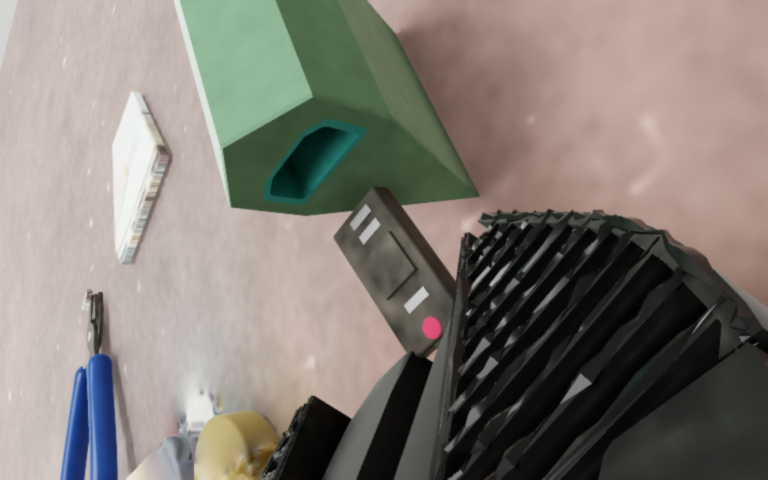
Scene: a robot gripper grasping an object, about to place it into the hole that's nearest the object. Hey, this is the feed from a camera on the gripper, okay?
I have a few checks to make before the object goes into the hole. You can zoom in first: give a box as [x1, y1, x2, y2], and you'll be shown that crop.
[220, 40, 540, 360]
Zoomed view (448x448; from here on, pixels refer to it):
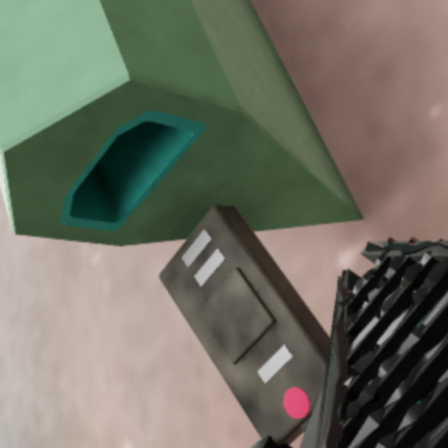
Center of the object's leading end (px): (194, 240)
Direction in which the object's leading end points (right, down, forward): [-0.52, -0.76, 0.39]
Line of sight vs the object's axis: 63°
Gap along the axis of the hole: 4.7 mm
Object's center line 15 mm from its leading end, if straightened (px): (236, 347)
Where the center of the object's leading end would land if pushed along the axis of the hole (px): (182, 209)
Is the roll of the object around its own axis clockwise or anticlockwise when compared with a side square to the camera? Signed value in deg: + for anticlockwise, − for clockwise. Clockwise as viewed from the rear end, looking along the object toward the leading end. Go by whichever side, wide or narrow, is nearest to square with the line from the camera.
34
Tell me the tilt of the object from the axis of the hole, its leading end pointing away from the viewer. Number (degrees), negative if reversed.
-2
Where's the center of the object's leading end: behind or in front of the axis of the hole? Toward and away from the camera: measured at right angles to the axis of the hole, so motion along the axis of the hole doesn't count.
Behind
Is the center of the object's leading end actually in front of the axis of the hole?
No
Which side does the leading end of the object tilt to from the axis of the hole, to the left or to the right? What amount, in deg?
Left, 11°
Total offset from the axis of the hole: 12.0 mm
